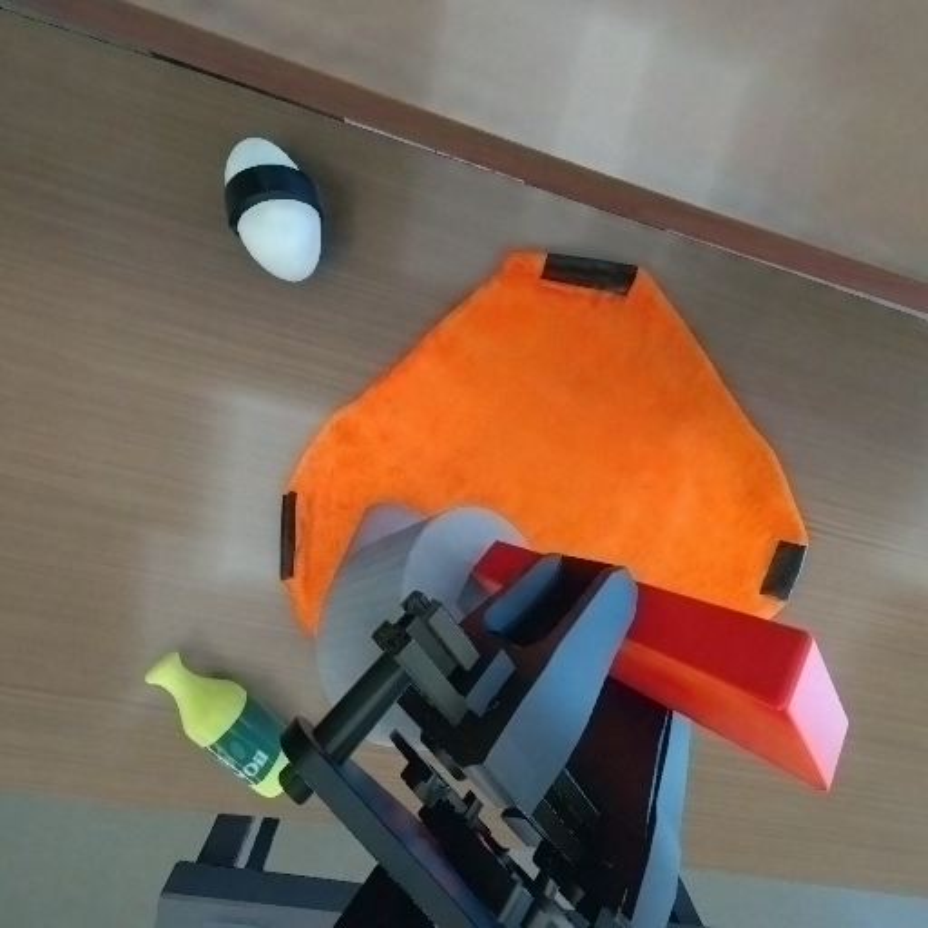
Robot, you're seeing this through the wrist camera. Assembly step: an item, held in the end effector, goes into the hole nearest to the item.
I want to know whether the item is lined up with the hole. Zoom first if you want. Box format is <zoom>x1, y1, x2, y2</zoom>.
<zoom>368, 180, 928, 740</zoom>
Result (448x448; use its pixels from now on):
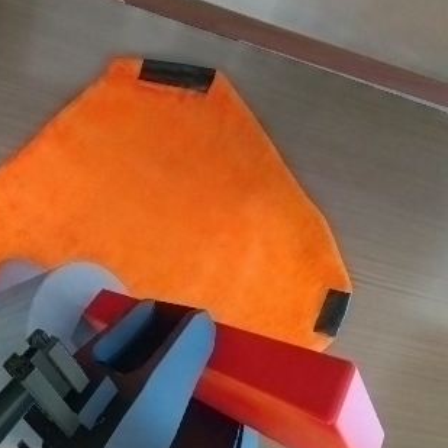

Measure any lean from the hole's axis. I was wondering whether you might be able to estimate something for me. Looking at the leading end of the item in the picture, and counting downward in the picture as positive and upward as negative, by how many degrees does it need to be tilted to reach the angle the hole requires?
+23.4°

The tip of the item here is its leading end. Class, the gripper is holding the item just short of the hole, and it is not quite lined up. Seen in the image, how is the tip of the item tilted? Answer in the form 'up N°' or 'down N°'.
up 23.4°

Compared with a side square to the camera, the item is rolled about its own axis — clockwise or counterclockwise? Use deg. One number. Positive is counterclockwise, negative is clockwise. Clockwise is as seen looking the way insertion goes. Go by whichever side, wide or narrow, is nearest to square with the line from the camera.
-21.6

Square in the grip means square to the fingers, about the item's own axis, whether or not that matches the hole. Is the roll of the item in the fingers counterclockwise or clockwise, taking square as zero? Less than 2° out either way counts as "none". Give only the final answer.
counterclockwise

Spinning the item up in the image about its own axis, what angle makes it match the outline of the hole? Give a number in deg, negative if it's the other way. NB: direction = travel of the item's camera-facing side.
3.9

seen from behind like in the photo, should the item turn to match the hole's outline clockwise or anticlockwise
clockwise

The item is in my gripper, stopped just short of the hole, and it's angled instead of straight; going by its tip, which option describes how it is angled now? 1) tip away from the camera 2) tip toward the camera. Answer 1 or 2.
1

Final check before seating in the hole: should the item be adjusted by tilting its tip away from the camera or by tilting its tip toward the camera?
It should be adjusted by tilting its tip 15.6° toward the camera.
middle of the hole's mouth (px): [100, 348]
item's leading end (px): [109, 321]
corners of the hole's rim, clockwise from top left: [85, 306], [127, 355], [116, 392], [69, 339]
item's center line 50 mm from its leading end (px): [210, 365]
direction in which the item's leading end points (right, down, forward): [-0.53, -0.02, 0.85]
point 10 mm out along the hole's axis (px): [118, 345]
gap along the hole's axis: 9.0 mm
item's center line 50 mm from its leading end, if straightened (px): [221, 294]
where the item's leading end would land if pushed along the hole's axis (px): [94, 325]
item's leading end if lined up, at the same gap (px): [116, 345]
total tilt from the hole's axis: 27.9°
